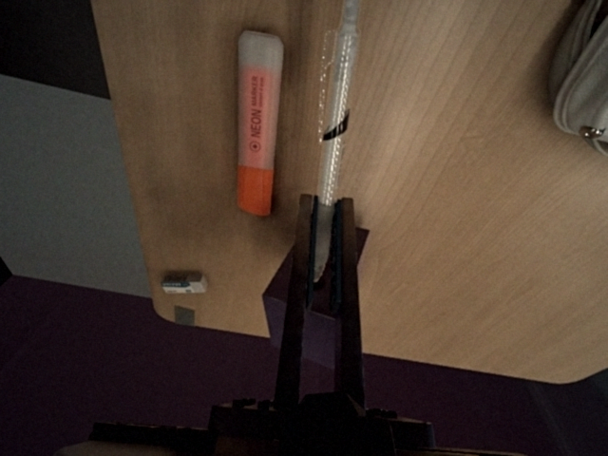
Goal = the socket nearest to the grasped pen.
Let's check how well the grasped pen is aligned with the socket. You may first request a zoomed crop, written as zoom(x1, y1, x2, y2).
zoom(260, 210, 360, 310)
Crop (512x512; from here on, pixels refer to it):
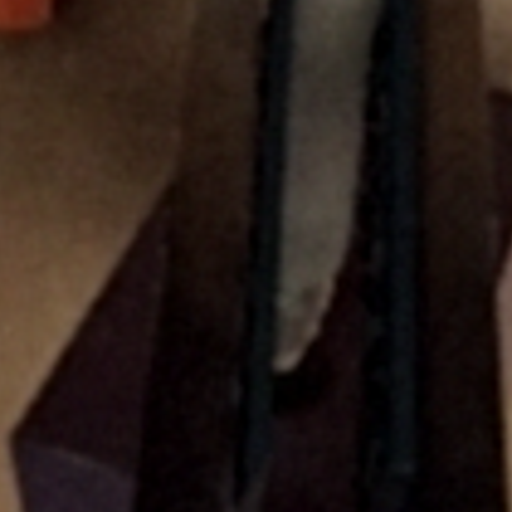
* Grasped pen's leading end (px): (282, 359)
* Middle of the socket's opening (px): (281, 371)
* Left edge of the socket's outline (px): (230, 371)
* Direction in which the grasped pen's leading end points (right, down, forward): [-0.07, 0.80, 0.60]
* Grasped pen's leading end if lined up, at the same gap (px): (281, 362)
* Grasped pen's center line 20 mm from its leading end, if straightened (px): (282, 248)

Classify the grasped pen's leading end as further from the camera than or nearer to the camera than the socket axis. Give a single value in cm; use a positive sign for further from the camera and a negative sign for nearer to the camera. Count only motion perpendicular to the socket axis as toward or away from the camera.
0.05

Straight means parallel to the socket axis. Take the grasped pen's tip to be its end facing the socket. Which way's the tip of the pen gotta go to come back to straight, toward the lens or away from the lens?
Away
